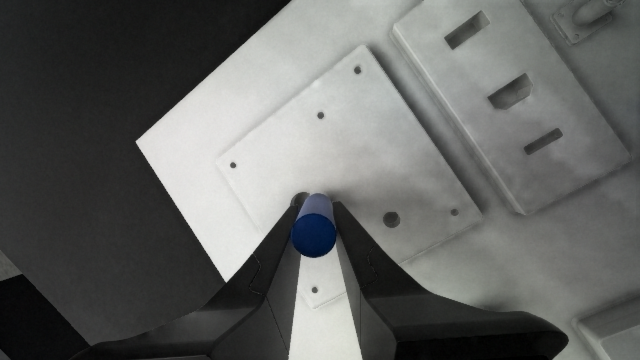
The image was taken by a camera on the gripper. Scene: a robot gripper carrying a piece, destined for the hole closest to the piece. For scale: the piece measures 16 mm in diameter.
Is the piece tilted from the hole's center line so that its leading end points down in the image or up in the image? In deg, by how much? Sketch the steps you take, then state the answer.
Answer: Leading end at (317, 207)
30 mm back along its center line: (315, 221)
If it were straight, that would be at (304, 221)
The difference has a component of 0.6 px up in the image
At about 2.27 px/mm, that's 0.6 / 2.27 = 0.3 mm
Its rear end leans asin(0.3 / 30) = 1° that way, so its leading end points down in the image
Final answer: 1 degree down
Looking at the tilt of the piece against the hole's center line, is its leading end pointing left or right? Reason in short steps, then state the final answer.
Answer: Leading end at (317, 207)
30 mm back along its center line: (315, 221)
If it were straight, that would be at (304, 221)
The difference has a component of 11.4 px right
At about 2.26 px/mm, that's 11.4 / 2.26 = 5.0 mm
Its rear end leans asin(5.0 / 30) = 10° that way, so its leading end points left
Final answer: Left
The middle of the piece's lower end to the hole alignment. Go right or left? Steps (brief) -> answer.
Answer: Leading end at (317, 207), hole at (304, 206)
Gap along the axis ≈ 4.7 mm
Pushed straight in, it lands at (319, 205)
Its miss has a component of 15.1 px right
Scale that way ≈ 1.68 px/mm
Offset = 15.1 / 1.68 = 9.0 mm
Final answer: Left
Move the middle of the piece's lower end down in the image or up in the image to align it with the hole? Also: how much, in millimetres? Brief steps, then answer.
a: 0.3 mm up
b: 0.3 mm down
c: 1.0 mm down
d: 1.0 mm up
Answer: Leading end at (317, 207), hole at (304, 206)
Gap along the axis ≈ 4.7 mm
Pushed straight in, it lands at (319, 205)
Its miss has a component of 1.7 px up in the image
Scale that way ≈ 1.69 px/mm
Offset = 1.7 / 1.69 = 1.0 mm
Final answer: c
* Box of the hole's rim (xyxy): [290, 192, 318, 220]
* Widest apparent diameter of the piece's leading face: 29 px
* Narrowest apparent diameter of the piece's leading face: 28 px
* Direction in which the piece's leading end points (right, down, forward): [0.02, -0.09, 1.00]
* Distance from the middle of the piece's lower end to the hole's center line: 9.1 mm
